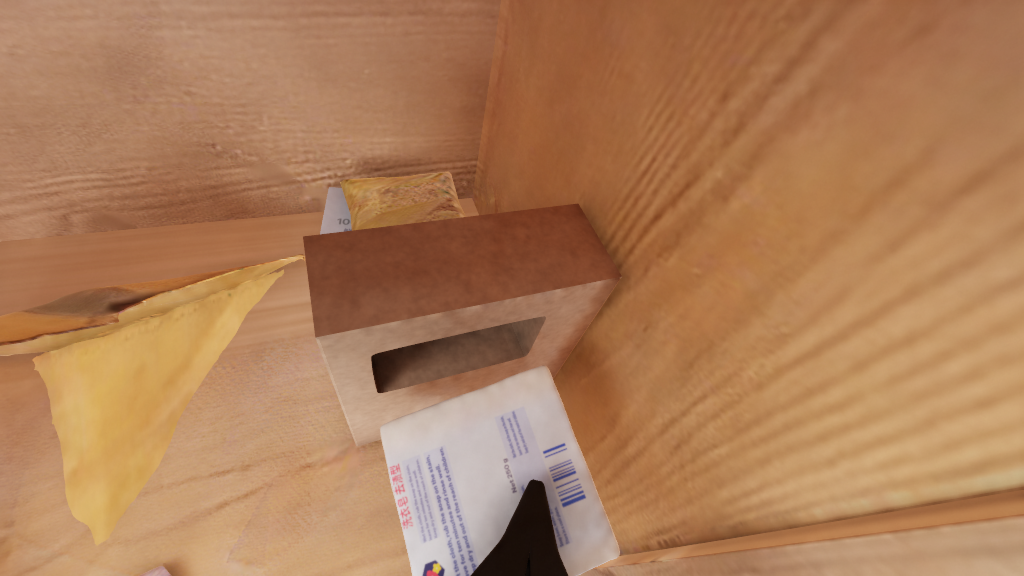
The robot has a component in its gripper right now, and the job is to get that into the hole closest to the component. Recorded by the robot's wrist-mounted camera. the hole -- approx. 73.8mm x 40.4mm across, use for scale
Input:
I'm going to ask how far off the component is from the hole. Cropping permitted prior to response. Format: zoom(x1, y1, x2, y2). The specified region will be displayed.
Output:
zoom(260, 206, 630, 576)
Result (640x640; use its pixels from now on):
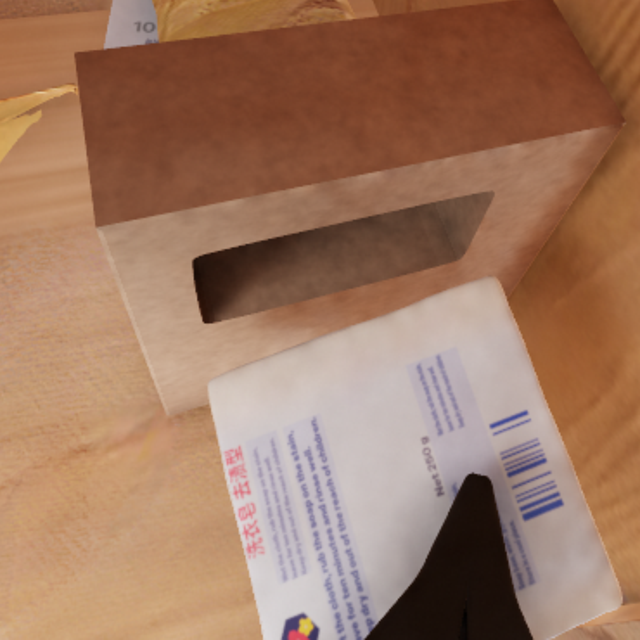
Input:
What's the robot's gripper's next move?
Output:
Tilt the component's tail end 8 degrees nearer to the camera, pivoting on its leading end. Twist it 16 degrees clockwise, as seen from its tail end. Move the component 2.6 mm to the right and 10.3 mm nearer to the camera. Then guide it straight in.
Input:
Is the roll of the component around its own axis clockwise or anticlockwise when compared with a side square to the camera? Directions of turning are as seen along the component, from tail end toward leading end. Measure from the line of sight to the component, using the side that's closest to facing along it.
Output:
Anticlockwise
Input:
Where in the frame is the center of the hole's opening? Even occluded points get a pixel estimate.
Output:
(347, 258)
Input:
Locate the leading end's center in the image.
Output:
(359, 332)
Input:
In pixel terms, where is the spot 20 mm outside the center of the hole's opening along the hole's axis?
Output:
(371, 332)
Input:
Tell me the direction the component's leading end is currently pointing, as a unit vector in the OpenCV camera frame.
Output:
[-0.35, -0.86, 0.37]
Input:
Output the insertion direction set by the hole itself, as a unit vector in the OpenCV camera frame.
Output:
[-0.34, -0.80, 0.50]
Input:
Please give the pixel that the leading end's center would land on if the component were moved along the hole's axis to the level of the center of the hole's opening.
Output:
(342, 276)
